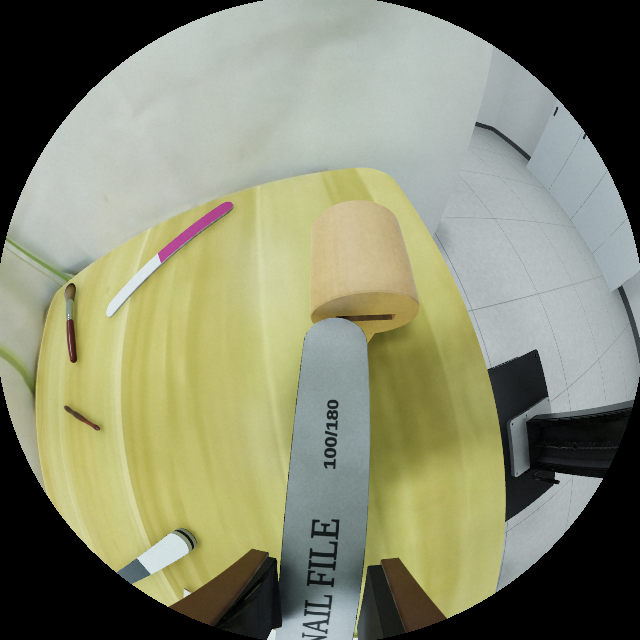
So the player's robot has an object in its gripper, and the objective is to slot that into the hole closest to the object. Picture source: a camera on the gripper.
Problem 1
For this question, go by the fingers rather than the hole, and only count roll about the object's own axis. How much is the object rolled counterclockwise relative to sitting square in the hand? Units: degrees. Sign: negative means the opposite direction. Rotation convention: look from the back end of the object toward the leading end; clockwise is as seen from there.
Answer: -0.8

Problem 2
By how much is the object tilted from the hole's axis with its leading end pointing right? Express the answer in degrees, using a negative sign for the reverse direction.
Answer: 1.8

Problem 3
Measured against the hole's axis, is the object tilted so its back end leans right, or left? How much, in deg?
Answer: 1.8° left

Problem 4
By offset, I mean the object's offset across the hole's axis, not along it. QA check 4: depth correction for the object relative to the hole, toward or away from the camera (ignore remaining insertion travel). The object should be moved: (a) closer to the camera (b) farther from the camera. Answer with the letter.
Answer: b

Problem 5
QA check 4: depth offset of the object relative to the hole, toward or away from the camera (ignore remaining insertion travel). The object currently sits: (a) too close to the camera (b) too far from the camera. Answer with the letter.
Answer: a

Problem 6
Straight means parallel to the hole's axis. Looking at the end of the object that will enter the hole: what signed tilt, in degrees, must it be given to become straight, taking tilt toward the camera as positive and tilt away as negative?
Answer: 16.5°

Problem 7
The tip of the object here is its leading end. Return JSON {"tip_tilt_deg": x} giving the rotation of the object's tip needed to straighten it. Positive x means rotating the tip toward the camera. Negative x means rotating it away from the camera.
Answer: {"tip_tilt_deg": 16.5}

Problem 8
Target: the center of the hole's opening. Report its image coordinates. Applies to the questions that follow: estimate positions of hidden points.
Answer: [365, 318]

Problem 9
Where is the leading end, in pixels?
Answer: [336, 320]

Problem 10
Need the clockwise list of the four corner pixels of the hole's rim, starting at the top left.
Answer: [335, 316], [396, 313], [392, 319], [335, 322]

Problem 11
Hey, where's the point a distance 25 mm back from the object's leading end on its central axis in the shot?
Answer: [333, 393]

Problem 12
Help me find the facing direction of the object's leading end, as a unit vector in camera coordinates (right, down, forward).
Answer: [0.07, -0.79, 0.61]

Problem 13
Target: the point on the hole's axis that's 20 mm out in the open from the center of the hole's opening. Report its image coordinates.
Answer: [369, 374]

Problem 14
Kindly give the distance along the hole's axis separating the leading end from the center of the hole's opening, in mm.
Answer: 2.4

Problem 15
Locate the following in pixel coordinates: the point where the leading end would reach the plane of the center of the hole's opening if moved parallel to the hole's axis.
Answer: [335, 313]

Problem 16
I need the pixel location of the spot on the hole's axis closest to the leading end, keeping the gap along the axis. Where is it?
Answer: [366, 324]
